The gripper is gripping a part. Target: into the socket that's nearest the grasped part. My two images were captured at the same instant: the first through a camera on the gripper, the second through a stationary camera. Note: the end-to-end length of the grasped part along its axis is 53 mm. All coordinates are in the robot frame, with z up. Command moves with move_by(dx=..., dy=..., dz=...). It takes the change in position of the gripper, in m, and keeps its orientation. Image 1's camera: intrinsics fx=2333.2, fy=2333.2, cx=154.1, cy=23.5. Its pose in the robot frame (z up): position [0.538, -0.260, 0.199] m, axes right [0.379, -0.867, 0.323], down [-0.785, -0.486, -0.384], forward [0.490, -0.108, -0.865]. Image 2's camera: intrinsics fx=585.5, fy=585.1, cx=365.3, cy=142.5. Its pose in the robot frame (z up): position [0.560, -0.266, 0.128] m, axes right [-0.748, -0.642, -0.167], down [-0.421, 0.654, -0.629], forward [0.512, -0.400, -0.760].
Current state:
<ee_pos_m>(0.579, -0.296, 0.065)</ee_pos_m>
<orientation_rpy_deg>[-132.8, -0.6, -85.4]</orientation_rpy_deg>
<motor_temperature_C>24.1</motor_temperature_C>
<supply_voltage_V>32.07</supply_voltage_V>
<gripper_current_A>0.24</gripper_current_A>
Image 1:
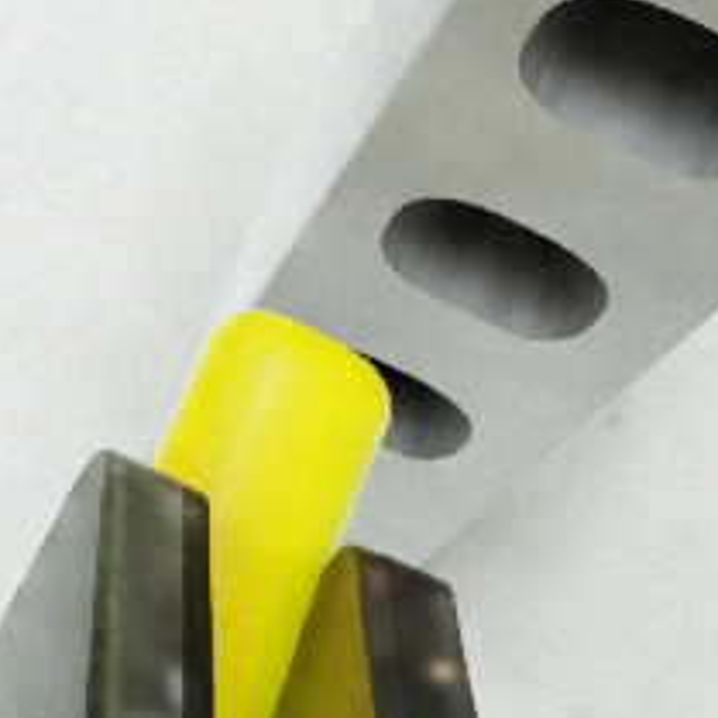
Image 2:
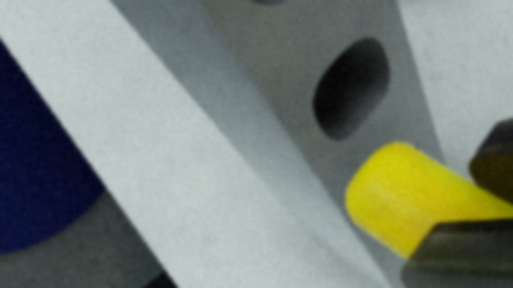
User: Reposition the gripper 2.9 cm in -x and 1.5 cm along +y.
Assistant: move_by(dx=-0.029, dy=0.015, dz=0.000)
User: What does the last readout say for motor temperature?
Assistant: 24.1 C
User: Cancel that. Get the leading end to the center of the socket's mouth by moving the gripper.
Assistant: move_by(dx=0.008, dy=-0.008, dz=0.005)
